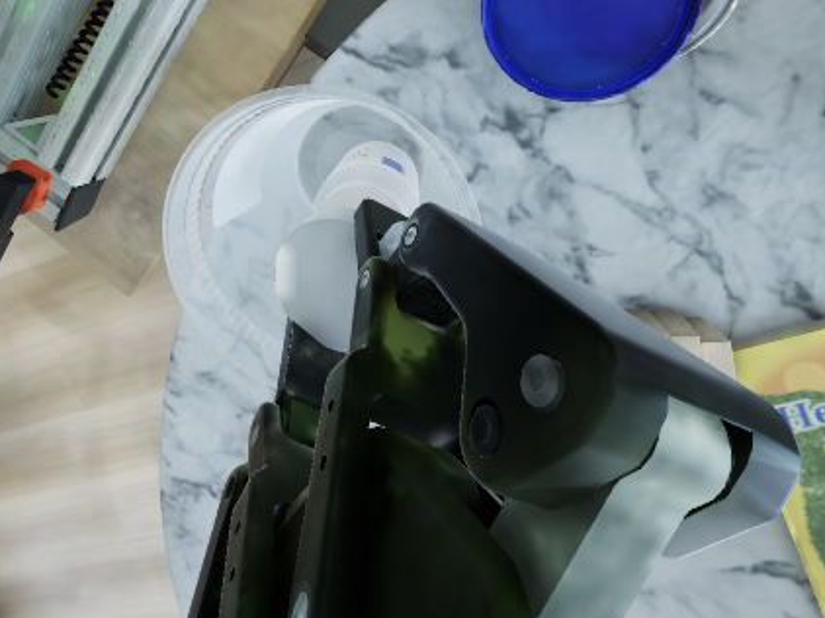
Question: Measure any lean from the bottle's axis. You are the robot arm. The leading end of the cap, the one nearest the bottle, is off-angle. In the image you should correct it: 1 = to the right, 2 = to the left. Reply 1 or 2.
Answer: 2
